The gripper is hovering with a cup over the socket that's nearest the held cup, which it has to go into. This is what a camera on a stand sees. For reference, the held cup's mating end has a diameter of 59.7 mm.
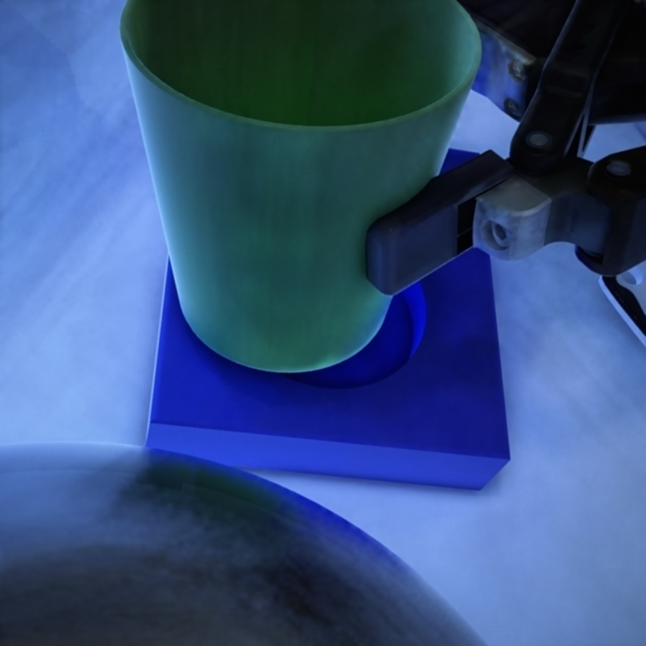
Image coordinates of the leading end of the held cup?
(283, 299)
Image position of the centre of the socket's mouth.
(326, 296)
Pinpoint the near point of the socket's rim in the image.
(294, 381)
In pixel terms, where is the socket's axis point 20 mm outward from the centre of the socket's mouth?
(342, 257)
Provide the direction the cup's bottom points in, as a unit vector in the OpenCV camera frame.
[-0.08, 0.69, 0.72]
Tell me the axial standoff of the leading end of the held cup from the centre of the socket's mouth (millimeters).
9.6 mm
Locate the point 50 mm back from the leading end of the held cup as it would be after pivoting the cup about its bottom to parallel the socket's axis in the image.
(323, 186)
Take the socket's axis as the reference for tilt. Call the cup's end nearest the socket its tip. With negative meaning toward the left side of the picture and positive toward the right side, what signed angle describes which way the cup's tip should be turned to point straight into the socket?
-11°
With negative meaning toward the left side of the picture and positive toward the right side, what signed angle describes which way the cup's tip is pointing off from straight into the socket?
+11°
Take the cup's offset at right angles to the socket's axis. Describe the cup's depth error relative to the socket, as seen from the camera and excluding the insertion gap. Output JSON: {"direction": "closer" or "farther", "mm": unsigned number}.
{"direction": "closer", "mm": 12.9}
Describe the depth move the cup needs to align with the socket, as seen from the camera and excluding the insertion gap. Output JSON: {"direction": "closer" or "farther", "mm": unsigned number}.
{"direction": "farther", "mm": 12.9}
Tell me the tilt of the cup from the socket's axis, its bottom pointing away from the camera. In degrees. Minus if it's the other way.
-10
